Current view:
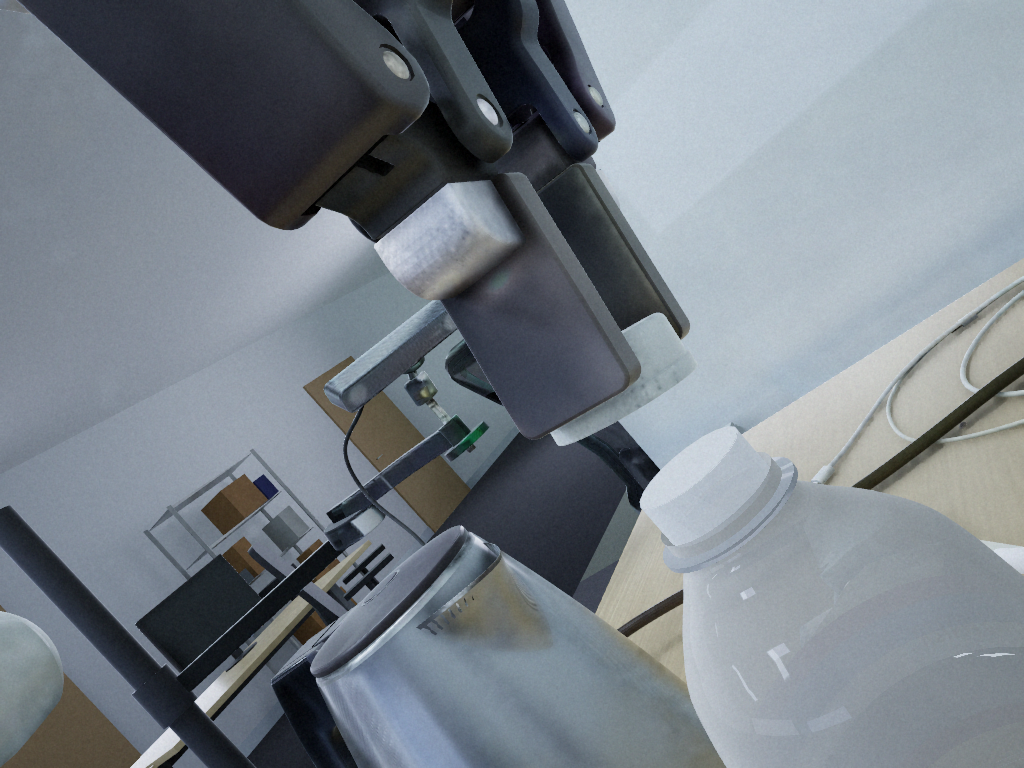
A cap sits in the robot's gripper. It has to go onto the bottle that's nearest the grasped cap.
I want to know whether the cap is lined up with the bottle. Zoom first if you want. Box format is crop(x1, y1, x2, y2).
crop(500, 280, 780, 560)
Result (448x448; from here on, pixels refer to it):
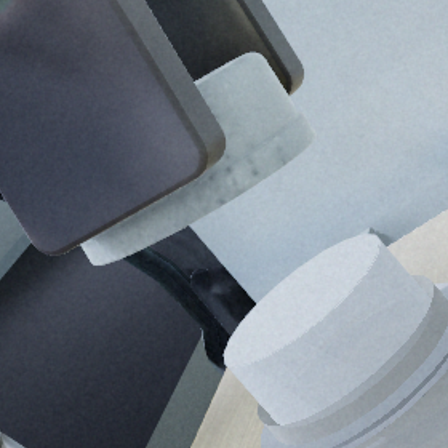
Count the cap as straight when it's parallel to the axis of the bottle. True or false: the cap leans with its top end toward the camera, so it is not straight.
False
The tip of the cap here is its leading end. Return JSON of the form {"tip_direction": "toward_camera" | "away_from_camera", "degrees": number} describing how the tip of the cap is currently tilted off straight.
{"tip_direction": "toward_camera", "degrees": 3.5}
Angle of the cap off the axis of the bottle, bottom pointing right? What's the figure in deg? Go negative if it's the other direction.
-10.4
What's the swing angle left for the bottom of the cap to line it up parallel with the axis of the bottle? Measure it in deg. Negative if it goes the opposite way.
-10.4
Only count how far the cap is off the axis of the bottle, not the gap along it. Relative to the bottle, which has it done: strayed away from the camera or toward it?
toward
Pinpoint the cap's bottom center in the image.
(203, 200)
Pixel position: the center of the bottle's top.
(299, 298)
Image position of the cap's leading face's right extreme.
(315, 135)
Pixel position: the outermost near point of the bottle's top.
(318, 320)
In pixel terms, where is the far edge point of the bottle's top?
(282, 279)
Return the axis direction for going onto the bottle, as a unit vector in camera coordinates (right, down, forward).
[0.66, 0.75, 0.05]
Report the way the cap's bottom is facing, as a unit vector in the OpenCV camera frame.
[0.51, 0.86, 0.01]
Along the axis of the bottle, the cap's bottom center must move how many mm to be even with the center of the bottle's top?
16.0 mm
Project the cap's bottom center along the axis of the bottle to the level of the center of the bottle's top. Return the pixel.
(297, 308)
